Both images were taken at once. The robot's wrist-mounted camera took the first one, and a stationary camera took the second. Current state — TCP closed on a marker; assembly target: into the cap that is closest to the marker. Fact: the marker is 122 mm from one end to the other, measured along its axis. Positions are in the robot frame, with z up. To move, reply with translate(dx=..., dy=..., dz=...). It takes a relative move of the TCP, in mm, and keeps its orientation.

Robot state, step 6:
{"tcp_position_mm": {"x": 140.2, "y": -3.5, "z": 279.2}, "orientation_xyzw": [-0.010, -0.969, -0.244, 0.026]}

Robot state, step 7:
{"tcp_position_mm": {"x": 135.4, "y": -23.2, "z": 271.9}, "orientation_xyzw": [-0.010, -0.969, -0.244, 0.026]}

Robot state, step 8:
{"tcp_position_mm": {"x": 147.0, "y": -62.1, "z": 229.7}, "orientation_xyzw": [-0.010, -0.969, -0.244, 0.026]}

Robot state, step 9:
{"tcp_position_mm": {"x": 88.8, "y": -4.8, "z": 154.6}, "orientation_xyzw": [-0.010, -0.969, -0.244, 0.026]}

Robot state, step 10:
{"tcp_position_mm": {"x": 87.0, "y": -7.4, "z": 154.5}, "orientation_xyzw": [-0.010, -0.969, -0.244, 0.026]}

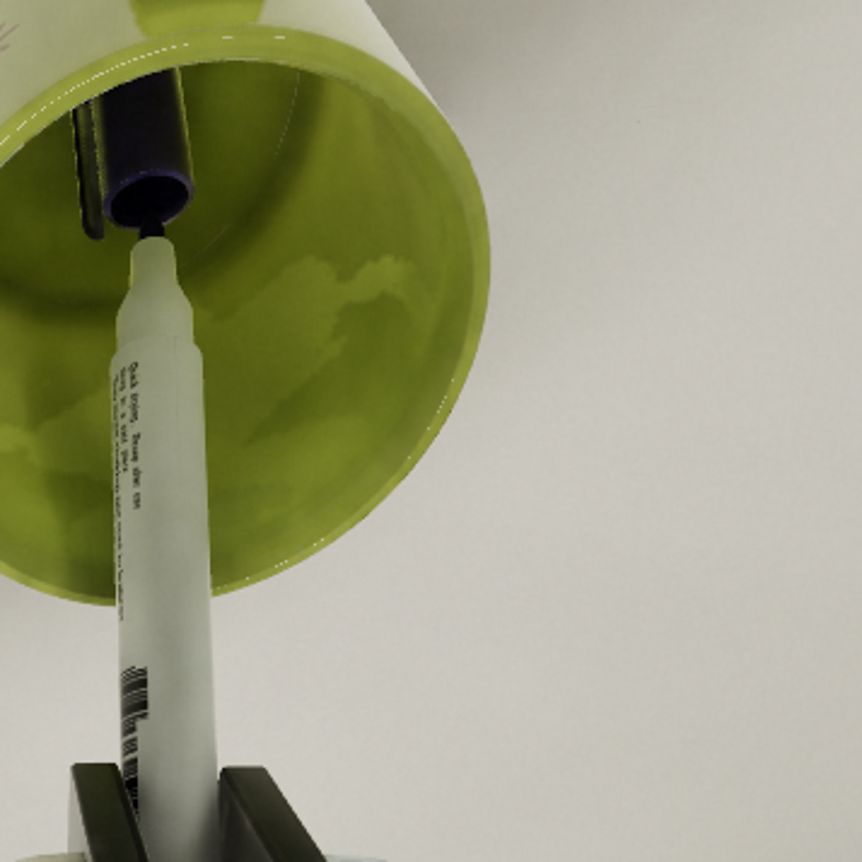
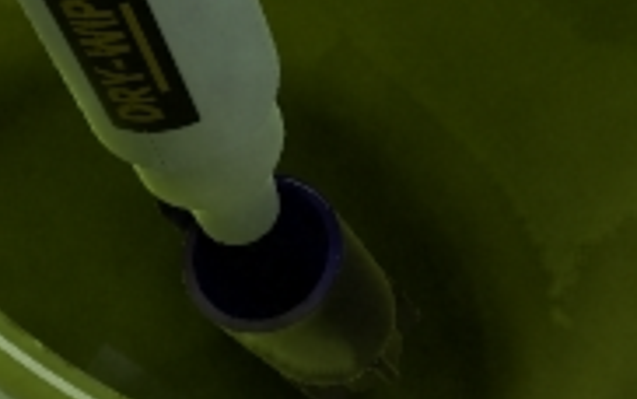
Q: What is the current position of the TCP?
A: {"x": 87.0, "y": -7.4, "z": 154.5}
